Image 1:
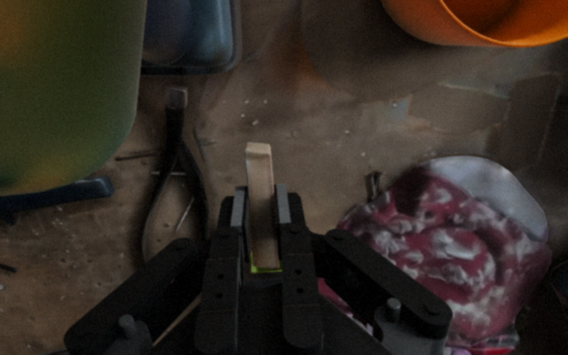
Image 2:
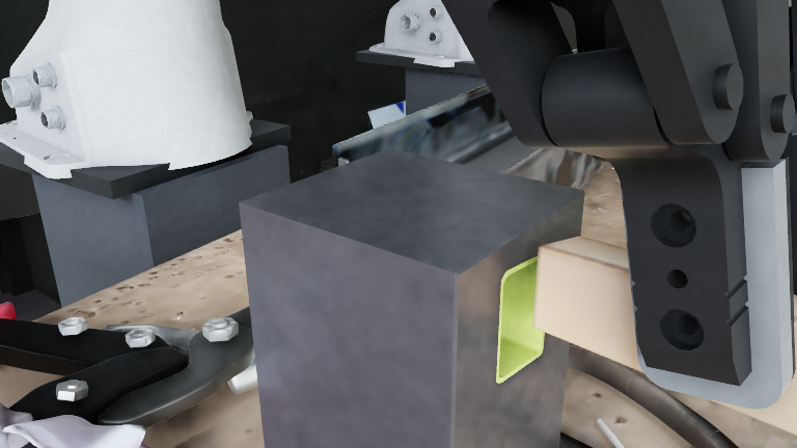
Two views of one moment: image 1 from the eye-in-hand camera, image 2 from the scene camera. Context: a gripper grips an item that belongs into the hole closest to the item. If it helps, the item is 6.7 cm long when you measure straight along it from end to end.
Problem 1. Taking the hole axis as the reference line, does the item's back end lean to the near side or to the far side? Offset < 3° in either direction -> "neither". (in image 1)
neither

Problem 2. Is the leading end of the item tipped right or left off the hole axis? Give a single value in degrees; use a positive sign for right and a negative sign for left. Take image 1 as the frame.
-6

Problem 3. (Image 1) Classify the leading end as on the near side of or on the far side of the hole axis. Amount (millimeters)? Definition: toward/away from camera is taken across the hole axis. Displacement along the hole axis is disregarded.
10.6 mm to the near side

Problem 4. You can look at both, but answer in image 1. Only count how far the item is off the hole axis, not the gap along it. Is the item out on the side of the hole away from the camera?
No

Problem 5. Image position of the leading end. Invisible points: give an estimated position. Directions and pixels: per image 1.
[267, 261]

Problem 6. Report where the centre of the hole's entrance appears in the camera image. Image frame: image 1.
[268, 260]

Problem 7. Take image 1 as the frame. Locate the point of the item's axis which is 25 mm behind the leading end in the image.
[264, 220]

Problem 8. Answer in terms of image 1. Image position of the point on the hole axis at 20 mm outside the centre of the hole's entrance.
[263, 229]

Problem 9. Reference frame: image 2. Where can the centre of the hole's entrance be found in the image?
[524, 317]

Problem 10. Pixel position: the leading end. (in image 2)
[551, 280]

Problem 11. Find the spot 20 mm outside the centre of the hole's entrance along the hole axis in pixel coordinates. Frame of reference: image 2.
[615, 348]

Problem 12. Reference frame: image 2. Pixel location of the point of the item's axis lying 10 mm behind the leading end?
[595, 295]

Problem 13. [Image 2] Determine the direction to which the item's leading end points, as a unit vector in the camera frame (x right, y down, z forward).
[-0.72, -0.25, 0.65]

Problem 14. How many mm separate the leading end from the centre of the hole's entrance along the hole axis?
5.4 mm

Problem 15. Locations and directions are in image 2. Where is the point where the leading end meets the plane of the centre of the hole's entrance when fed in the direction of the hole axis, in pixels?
[527, 272]

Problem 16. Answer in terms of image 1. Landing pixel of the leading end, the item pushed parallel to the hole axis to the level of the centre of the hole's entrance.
[268, 269]

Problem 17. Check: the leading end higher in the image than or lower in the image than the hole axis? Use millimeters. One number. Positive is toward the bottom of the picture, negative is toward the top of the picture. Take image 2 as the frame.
-9.1

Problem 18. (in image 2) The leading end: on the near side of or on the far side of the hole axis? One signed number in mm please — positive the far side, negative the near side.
-5.5

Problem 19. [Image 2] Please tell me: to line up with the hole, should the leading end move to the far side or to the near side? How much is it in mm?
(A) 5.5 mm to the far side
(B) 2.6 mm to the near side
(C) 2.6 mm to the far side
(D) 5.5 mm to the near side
A

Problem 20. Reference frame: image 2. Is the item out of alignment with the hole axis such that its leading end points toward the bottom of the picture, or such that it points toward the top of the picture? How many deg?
2° up
